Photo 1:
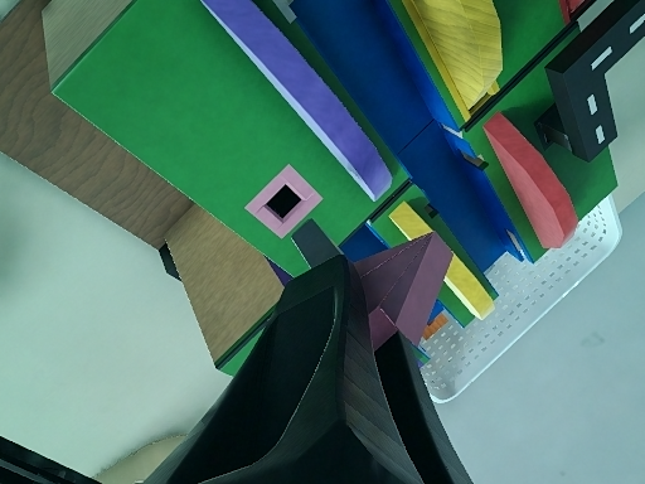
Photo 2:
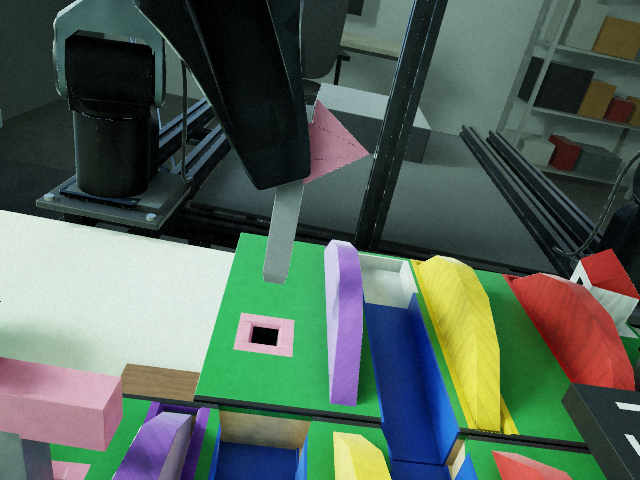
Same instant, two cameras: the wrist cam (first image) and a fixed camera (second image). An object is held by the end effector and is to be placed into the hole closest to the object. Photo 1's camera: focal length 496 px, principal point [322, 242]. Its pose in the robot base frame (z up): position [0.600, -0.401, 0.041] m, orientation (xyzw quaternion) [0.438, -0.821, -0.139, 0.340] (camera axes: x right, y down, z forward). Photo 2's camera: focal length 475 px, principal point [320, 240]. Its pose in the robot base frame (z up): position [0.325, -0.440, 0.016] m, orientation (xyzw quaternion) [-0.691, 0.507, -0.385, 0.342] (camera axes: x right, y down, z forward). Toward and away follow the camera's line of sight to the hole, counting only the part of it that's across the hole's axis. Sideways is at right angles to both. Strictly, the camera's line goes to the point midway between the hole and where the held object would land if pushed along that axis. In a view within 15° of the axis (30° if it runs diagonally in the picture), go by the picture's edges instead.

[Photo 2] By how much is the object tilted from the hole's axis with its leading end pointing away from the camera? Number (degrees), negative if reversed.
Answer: -14

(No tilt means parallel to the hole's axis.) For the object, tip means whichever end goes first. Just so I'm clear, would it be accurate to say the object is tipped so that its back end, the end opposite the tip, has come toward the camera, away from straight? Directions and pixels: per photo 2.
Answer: No

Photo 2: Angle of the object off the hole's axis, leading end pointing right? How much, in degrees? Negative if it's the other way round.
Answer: 0

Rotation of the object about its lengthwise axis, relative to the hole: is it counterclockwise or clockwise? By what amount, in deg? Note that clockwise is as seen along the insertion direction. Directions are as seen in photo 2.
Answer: Clockwise, 1 degree

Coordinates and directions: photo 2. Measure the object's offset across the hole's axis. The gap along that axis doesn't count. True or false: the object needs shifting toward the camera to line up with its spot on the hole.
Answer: True

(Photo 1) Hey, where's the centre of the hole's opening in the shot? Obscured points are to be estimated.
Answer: [285, 203]

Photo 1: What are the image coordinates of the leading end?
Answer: [307, 232]

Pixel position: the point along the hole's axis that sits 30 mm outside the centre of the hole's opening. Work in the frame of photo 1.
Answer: [317, 242]

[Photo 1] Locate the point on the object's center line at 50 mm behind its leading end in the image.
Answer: [357, 300]

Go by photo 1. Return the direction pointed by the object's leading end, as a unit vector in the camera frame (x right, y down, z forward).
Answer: [-0.30, -0.38, 0.88]

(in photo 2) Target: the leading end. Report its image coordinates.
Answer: [273, 280]

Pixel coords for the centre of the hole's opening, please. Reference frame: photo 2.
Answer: [265, 333]

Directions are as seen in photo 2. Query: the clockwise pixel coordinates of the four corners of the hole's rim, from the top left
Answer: [252, 322], [280, 326], [279, 345], [249, 341]

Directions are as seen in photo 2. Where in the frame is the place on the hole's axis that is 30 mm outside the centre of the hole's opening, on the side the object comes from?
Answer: [275, 275]

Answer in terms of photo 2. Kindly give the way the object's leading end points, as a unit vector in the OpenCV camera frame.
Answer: [-0.19, 0.95, 0.24]

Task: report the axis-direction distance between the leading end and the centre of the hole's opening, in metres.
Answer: 0.026 m

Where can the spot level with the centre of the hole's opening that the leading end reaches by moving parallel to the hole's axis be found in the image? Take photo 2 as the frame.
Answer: [265, 329]

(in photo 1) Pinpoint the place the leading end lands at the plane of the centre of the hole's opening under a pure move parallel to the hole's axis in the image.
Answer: [280, 199]
